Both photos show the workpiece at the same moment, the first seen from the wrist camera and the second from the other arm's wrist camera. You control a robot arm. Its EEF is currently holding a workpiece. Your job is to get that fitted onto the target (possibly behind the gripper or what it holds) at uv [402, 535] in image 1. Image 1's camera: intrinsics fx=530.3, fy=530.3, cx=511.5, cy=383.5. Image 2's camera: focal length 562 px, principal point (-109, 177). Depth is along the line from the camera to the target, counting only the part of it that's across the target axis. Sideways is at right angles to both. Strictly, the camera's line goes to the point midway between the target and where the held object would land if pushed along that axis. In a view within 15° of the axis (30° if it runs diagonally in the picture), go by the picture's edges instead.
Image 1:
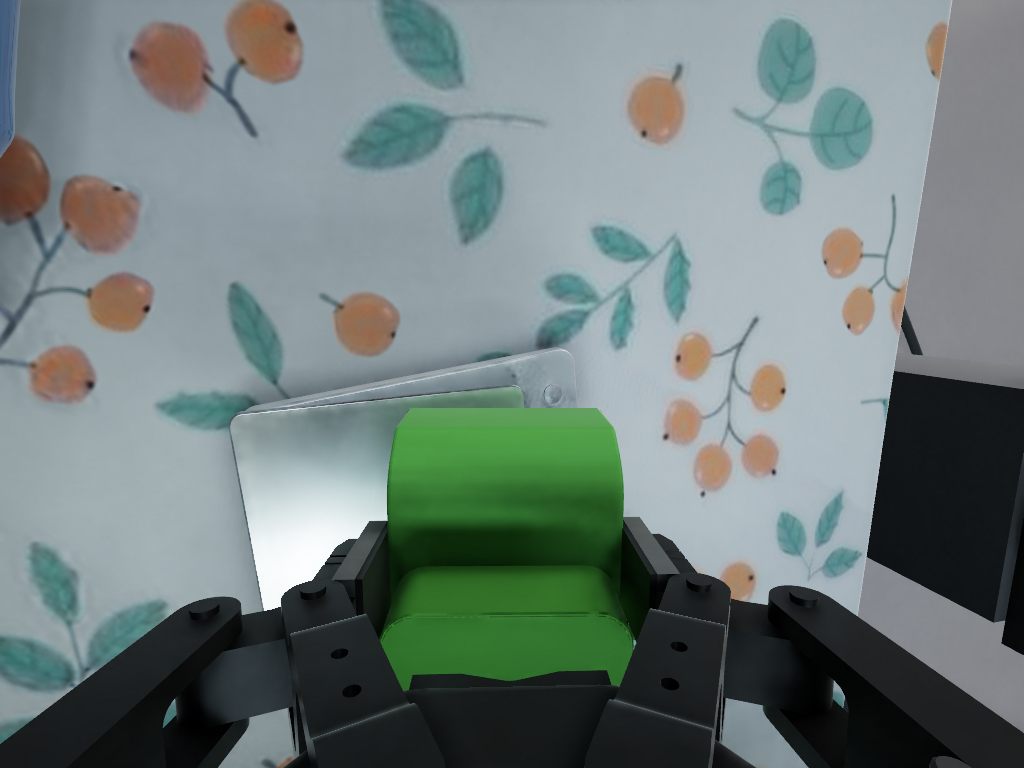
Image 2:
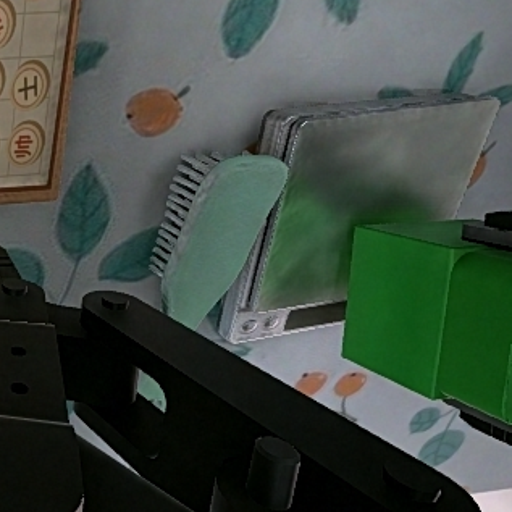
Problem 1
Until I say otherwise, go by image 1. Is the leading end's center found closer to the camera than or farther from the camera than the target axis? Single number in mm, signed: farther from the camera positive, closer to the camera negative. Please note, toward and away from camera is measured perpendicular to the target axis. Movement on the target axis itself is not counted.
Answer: -3.8
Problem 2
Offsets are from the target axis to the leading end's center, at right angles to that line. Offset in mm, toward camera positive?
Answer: 3.8 mm
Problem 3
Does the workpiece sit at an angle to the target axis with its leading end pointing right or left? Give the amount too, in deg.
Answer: 14° right
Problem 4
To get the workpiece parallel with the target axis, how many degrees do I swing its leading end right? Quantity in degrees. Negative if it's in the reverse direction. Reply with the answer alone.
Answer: -14
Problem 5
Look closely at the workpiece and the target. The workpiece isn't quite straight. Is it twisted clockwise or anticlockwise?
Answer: clockwise
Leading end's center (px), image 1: (504, 498)
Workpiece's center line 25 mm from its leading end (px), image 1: (505, 532)
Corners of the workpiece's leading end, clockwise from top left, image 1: (408, 407), (599, 407), (593, 583), (414, 584)
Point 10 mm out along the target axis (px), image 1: (404, 548)
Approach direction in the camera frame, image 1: [-0.27, -0.16, 0.95]
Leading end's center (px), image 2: (406, 287)
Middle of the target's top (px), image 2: (372, 210)
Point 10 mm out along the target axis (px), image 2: (393, 220)
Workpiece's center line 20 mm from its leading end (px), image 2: (455, 303)
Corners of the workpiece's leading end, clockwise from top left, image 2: (354, 225), (471, 218), (454, 345), (340, 357)
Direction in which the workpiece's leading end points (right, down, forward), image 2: [-0.16, -0.14, 0.98]
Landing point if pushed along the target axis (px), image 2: (376, 270)
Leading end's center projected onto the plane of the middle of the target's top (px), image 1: (494, 484)
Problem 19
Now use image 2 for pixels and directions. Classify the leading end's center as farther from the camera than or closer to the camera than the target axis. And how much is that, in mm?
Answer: 28.2 mm farther
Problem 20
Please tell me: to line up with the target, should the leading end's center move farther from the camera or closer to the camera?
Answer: Closer
